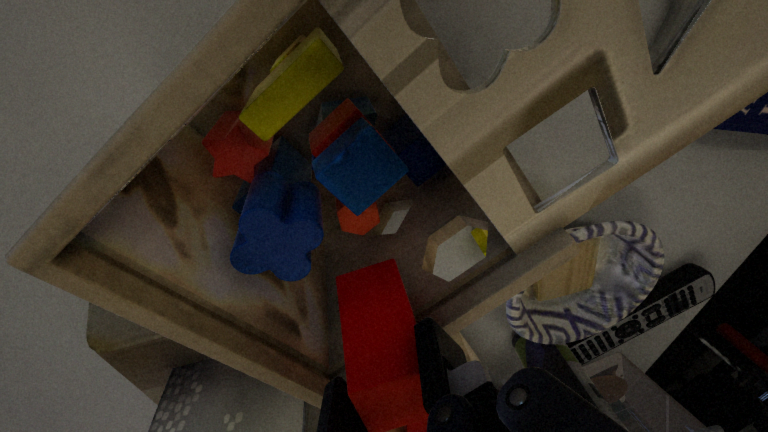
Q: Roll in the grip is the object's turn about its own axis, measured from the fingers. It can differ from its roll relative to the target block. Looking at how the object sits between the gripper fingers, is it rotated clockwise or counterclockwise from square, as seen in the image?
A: Clockwise
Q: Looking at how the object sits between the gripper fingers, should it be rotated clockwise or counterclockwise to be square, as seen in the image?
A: Counterclockwise
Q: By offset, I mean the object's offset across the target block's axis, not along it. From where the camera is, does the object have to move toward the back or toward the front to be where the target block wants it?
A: front
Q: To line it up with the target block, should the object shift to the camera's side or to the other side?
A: the camera's side
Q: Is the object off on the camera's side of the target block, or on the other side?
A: the other side
